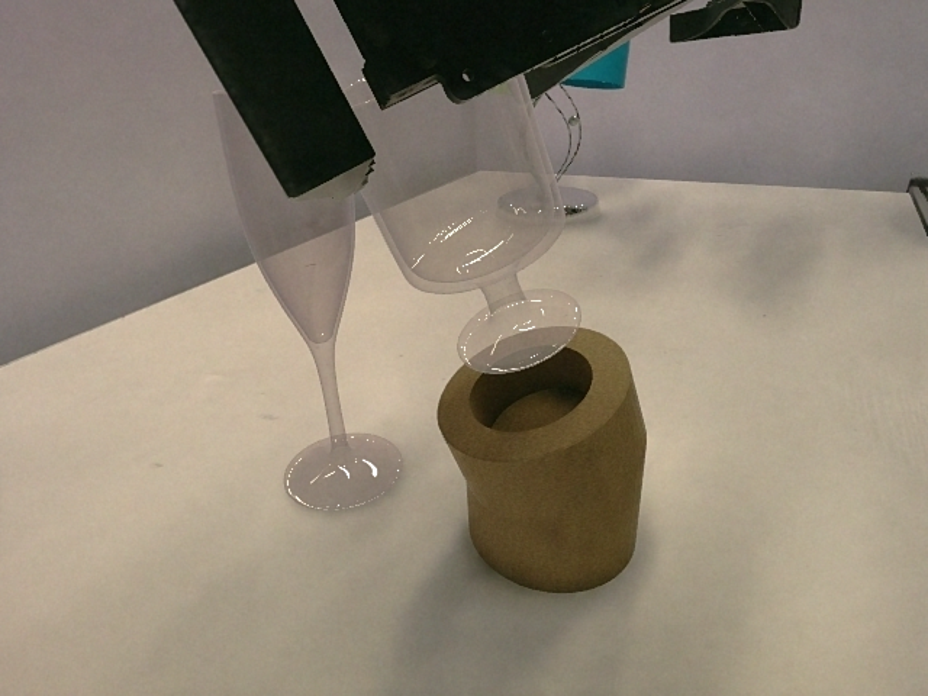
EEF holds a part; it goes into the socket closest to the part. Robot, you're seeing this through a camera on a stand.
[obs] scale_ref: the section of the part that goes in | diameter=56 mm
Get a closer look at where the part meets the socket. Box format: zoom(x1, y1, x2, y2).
zoom(260, 10, 810, 560)
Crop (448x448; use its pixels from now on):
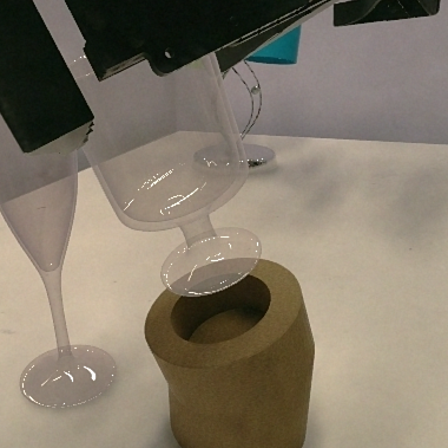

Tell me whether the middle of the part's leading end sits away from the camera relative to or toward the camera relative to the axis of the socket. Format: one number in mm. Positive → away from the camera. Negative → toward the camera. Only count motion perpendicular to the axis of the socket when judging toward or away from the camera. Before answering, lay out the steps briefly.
Leading end at (211, 263), socket at (219, 306)
Gap along the axis ≈ 23.8 mm
Pushed straight in, it lands at (223, 296)
Its miss has a component of 7.3 px away from the camera
Scale that way ≈ 1.1 px/mm
Offset = 7.3 / 1.1 = 6.6 mm
Final answer: 6.6

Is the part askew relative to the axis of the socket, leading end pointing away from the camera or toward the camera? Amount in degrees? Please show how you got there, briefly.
Leading end at (211, 263)
50 mm back along its center line: (178, 181)
If it were straight, that would be at (180, 180)
The difference has a component of 0.1 px away from the camera
At about 0.82 px/mm, that's 0.1 / 0.82 = 0.1 mm
Its back end leans asin(0.1 / 50) = 0° that way
Final answer: 0 degrees

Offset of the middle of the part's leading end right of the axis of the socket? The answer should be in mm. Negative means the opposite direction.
4.1

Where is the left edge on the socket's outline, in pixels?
(170, 323)

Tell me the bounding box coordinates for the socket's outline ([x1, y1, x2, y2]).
[170, 273, 270, 343]

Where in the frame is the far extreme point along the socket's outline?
(209, 278)

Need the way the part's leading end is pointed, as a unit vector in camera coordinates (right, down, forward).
[0.36, 0.77, 0.53]
